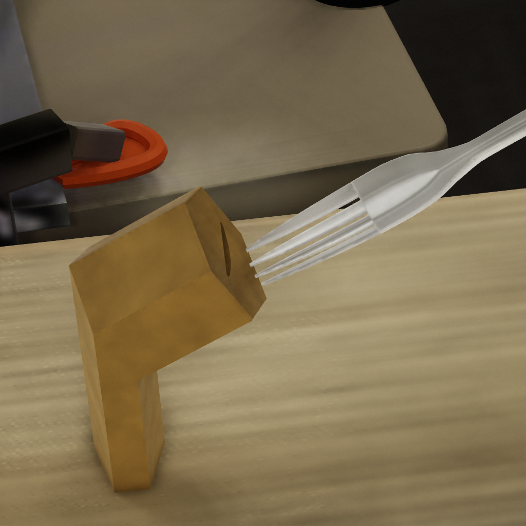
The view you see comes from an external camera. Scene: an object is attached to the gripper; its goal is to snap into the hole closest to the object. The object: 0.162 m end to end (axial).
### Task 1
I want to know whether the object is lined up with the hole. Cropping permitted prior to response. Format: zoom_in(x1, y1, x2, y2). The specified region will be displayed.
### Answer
zoom_in(180, 120, 480, 420)
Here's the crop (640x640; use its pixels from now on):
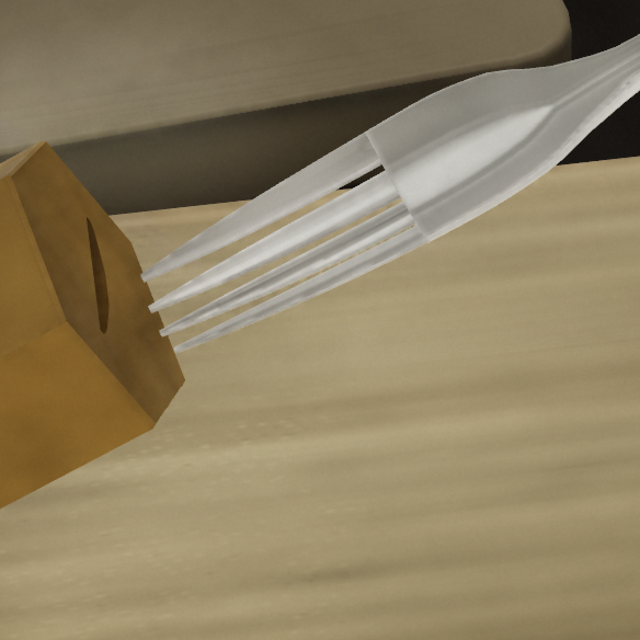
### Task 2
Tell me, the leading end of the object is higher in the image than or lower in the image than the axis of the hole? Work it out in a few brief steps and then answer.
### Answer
Leading end at [153, 319], hole at [100, 280]
Gap along the axis ≈ 4.5 mm
Pushed straight in, it lands at [124, 335]
Its miss has a component of 59.6 px toward the bottom of the picture
Scale that way ≈ 7.71 px/mm
Offset = 59.6 / 7.71 = 7.7 mm
Answer: lower
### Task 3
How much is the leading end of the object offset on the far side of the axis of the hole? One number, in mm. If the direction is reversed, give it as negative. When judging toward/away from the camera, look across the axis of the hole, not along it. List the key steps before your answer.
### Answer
Leading end at [153, 319], hole at [100, 280]
Gap along the axis ≈ 4.5 mm
Pushed straight in, it lands at [124, 335]
Its miss has a component of 4.7 px to the near side
Scale that way ≈ 2.24 px/mm
Offset = 4.7 / 2.24 = 2.1 mm
Answer: -2.1
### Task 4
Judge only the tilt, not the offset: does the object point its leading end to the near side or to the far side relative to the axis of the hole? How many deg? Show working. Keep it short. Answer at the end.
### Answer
If it were straight, the object would be seen about 74° from end-on
It's seen about 87° from end-on
Its tail end leans 87 - 74 = 13° to the far side, so its leading end points to the near side
Answer: 13° to the near side
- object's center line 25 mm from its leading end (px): [325, 229]
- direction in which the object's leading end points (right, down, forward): [-0.88, 0.46, 0.05]
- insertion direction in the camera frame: [-0.85, 0.45, 0.28]
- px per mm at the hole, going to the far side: 2.2
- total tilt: 13°
